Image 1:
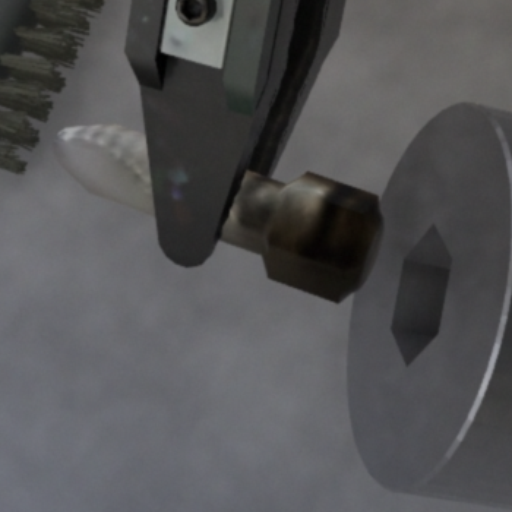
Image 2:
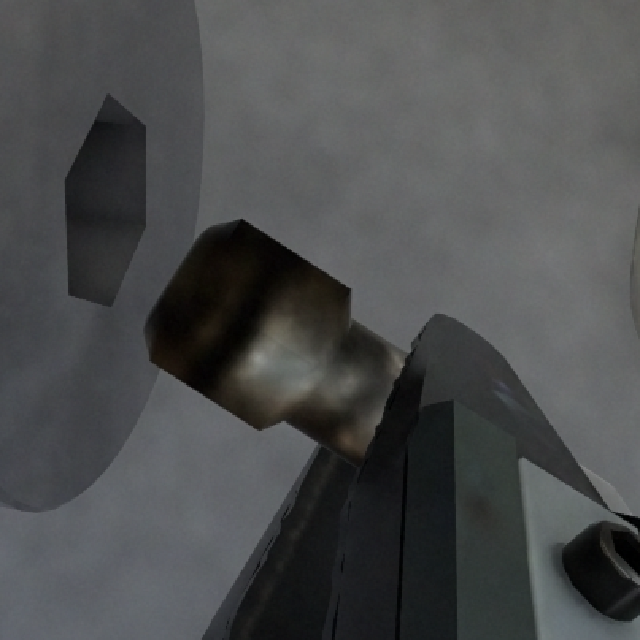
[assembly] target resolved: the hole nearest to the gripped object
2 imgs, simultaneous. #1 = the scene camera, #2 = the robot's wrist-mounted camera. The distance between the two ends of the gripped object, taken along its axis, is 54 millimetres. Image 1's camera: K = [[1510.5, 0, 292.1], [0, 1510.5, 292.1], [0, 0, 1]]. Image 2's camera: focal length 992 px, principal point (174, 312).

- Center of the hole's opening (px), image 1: (420, 295)
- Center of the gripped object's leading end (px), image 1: (373, 254)
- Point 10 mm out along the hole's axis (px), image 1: (360, 283)
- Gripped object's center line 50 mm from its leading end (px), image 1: (83, 152)
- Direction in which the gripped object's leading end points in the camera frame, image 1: [0.92, 0.33, -0.19]
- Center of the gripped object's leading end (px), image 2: (172, 275)
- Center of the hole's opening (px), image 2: (109, 205)
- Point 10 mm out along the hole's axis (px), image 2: (206, 218)
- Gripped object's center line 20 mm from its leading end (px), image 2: (347, 388)
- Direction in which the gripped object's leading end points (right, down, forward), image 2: [-0.84, -0.54, -0.03]
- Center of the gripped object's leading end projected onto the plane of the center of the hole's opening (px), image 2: (100, 264)
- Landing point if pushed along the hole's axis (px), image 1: (417, 264)
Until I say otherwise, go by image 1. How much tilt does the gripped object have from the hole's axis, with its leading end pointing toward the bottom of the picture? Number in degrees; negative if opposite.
8
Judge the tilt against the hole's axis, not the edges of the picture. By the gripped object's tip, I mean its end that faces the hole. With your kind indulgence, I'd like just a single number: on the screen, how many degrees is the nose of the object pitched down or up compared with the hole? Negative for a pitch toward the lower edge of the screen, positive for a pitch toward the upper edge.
-8°
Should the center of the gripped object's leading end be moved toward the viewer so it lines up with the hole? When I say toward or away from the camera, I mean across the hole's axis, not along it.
Yes
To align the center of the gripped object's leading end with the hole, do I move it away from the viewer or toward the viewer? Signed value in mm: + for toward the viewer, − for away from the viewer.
3.6
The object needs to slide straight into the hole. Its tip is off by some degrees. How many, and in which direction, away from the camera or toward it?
29 degrees, toward the camera.
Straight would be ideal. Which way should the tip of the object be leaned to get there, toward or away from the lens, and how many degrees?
Away from the lens, 29°
